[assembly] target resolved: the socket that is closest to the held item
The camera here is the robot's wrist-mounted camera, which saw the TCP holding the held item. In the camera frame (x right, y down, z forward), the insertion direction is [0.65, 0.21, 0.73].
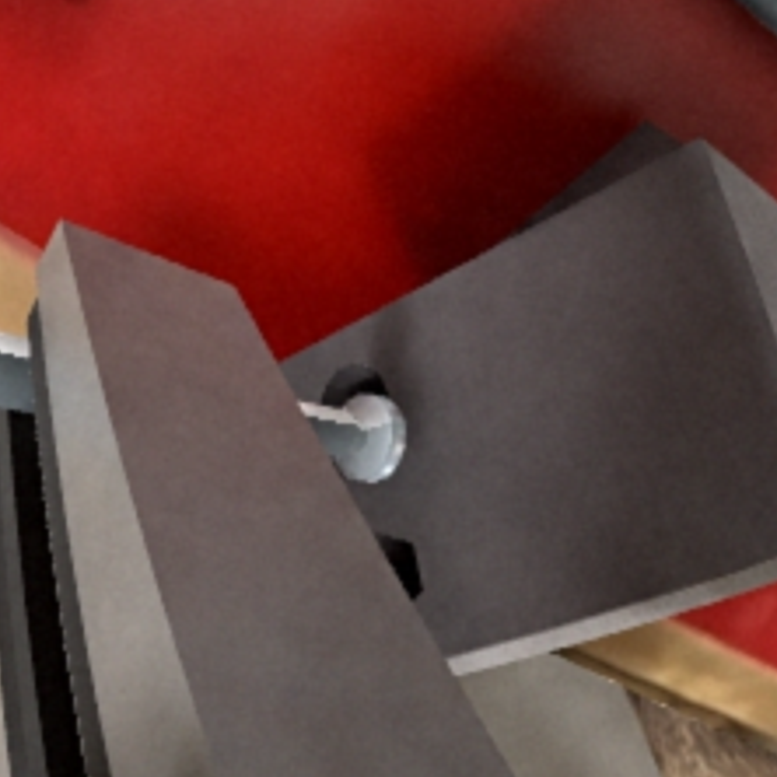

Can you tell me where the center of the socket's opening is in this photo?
[352, 408]

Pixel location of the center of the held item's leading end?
[378, 439]

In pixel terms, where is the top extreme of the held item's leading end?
[385, 397]

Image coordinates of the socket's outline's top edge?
[360, 362]

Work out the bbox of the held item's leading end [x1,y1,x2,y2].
[348, 397, 409, 481]

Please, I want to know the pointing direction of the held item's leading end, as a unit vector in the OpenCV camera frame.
[0.71, 0.23, 0.66]

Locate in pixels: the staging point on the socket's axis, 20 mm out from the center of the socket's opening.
[169, 373]

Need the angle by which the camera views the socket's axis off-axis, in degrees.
42 degrees

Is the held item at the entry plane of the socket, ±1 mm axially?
Yes

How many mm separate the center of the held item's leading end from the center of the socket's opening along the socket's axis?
0.3 mm

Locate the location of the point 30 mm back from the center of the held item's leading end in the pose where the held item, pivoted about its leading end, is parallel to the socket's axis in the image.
[73, 388]

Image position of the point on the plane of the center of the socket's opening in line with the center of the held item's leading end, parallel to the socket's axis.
[380, 440]

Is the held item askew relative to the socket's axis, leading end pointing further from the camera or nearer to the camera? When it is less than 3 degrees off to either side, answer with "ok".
Nearer

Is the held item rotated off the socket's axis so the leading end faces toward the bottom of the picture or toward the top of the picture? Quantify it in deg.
Down, 1 degree

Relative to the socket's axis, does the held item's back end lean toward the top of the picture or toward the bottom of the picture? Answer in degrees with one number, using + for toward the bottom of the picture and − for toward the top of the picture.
-1

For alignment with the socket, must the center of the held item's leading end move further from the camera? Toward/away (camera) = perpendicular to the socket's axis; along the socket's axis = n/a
Yes

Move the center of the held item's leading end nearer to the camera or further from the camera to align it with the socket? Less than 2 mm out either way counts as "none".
Further
